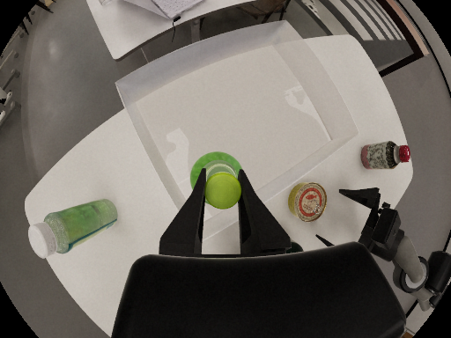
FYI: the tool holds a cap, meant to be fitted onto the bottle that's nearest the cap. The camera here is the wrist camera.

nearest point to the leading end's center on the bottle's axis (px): (221, 181)
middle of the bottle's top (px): (221, 180)
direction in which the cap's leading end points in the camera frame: [-0.06, -0.01, 1.00]
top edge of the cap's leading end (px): (222, 171)
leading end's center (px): (222, 189)

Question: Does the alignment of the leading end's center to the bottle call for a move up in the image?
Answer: yes

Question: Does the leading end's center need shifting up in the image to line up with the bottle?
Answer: yes
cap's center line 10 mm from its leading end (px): (222, 191)

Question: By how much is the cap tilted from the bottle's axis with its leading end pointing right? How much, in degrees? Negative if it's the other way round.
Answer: 3
